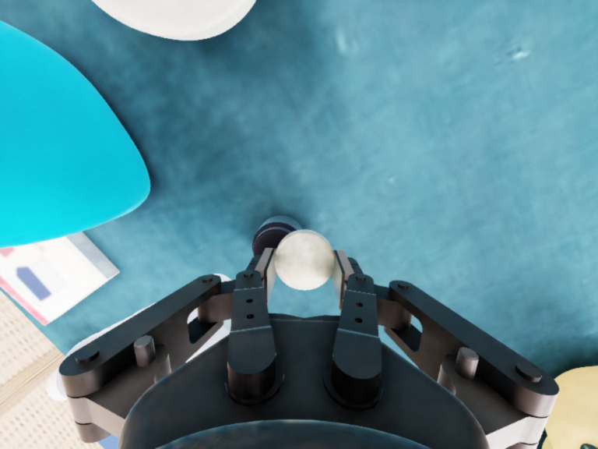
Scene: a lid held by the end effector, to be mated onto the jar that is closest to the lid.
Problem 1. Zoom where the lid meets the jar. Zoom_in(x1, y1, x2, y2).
zoom_in(210, 180, 360, 330)
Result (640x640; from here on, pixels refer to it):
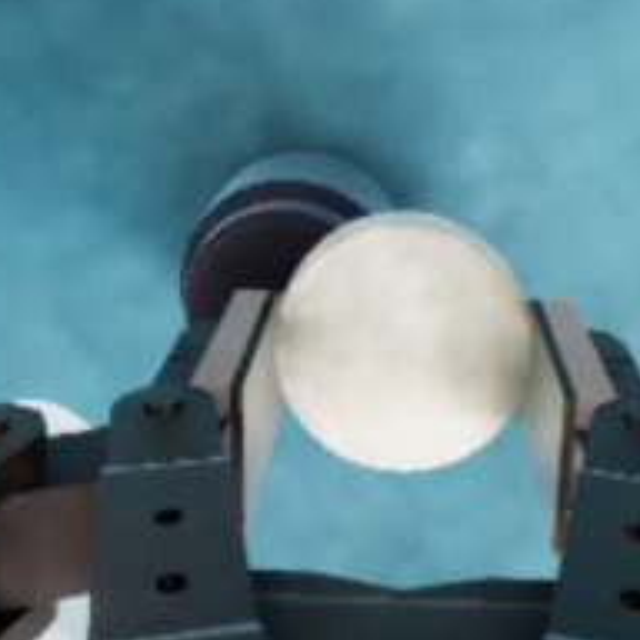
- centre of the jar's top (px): (282, 311)
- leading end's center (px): (403, 329)
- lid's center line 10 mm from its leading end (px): (402, 351)
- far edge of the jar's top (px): (267, 401)
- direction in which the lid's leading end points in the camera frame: [0.03, -0.19, 0.98]
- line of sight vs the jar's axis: 24°
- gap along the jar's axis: 5.4 mm
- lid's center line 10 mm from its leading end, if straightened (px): (402, 355)
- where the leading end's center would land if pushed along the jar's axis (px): (403, 316)
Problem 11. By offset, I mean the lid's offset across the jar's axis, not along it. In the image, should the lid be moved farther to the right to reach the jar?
No
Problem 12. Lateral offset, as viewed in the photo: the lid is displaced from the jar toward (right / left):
Right
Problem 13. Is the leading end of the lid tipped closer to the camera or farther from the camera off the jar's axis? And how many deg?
farther, 5°
